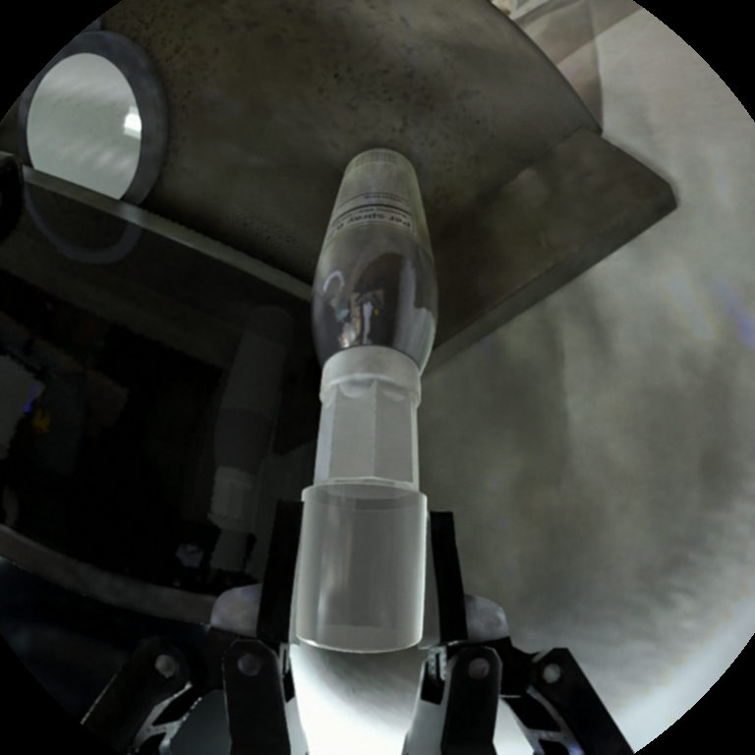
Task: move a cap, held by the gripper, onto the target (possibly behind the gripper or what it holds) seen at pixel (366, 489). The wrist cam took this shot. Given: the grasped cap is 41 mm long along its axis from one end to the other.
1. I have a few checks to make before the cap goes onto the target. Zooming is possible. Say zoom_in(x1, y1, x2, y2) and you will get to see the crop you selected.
zoom_in(270, 420, 500, 650)
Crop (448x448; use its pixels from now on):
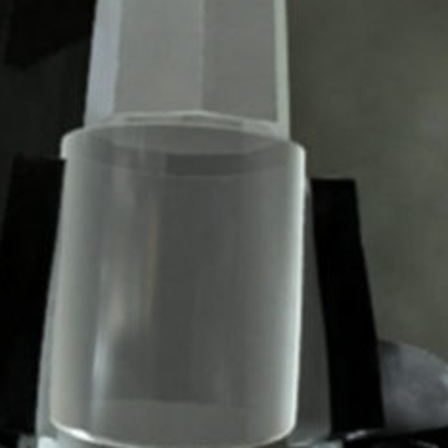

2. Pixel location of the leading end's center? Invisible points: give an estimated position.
(182, 155)

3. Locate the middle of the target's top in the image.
(187, 136)

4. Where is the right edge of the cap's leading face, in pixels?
(302, 158)

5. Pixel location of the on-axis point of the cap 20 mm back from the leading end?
(176, 287)

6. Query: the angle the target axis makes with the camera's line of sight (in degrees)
77.7

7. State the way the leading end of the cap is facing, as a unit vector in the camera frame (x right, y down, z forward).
[0.03, -0.82, 0.58]

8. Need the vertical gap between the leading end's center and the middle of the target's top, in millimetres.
2

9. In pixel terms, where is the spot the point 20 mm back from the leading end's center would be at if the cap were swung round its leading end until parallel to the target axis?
(178, 287)

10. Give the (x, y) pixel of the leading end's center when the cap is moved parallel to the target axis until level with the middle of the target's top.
(183, 140)

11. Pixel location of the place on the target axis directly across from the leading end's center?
(186, 151)

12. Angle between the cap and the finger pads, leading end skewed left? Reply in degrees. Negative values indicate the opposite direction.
0.1

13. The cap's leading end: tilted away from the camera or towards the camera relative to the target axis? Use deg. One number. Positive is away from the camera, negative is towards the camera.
2.3

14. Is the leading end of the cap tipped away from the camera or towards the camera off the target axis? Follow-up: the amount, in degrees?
2.3 deg away

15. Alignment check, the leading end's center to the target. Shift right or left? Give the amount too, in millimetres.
1 mm right

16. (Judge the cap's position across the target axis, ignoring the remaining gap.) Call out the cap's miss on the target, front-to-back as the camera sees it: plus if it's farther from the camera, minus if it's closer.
+3 mm

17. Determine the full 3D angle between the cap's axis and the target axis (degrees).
2.4
